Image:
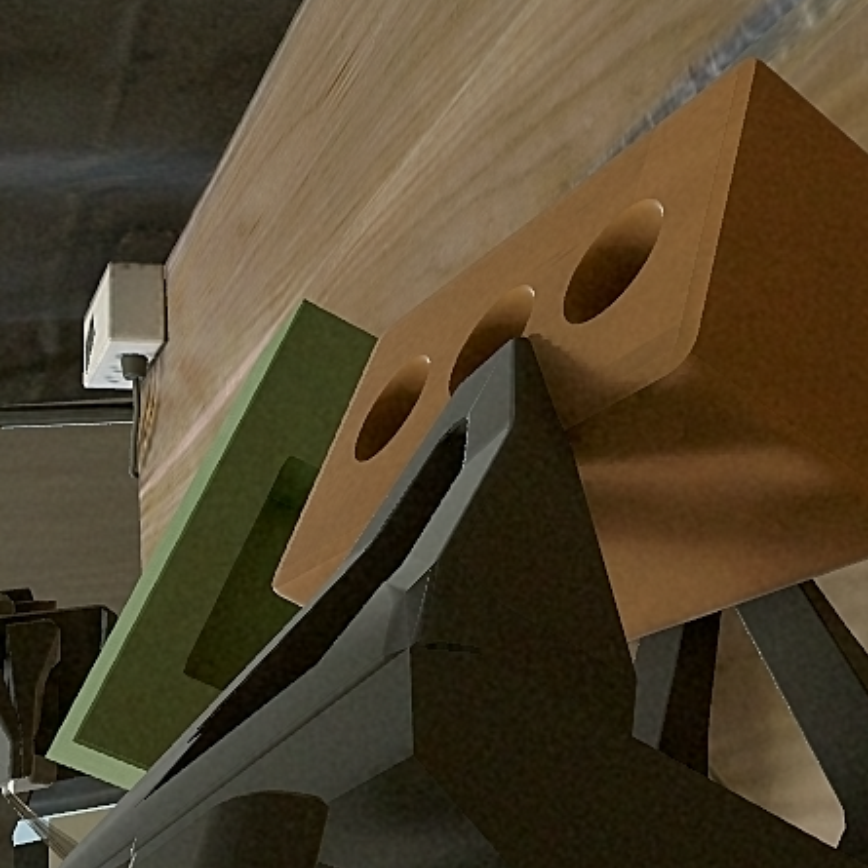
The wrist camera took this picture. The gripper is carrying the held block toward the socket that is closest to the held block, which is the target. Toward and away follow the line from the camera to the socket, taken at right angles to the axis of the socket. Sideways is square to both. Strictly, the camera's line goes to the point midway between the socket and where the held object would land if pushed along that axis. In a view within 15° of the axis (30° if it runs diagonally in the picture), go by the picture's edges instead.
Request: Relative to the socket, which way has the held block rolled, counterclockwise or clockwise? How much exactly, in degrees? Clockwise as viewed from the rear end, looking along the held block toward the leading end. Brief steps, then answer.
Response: Across its leading end, its midline runs from (326, 452) to (508, 560)
Matched to the socket, that would run from (325, 453) to (508, 559)
So it's rolled about 1° clockwise
So: Clockwise, 1°

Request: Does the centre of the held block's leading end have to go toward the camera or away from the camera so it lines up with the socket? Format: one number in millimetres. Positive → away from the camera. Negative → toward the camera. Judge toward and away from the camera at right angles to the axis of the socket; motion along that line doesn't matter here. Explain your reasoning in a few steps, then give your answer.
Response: Leading end at (420, 508), socket at (319, 595)
Gap along the axis ≈ 111.2 mm
Pushed straight in, it lands at (259, 611)
Its miss has a component of 60.3 px toward the camera
Scale that way ≈ 4.05 px/mm
Offset = 60.3 / 4.05 = 14.9 mm
So: 14.9

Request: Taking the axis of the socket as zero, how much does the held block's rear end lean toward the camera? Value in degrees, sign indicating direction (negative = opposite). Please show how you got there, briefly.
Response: Leading end at (420, 508)
50 mm back along its center line: (595, 412)
If it were straight, that would be at (543, 429)
The difference has a component of 57.1 px away from the camera
At about 5.74 px/mm, that's 57.1 / 5.74 = 9.9 mm
Its rear end leans asin(9.9 / 50) = 11° that way, so its leading end points toward the camera
So: -11
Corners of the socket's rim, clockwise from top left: (288, 453), (439, 528), (352, 746), (180, 673)
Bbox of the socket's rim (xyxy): [180, 453, 439, 746]
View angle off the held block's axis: 36°
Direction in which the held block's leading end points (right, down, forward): [-0.64, 0.41, 0.65]
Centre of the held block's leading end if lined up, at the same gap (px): (497, 490)
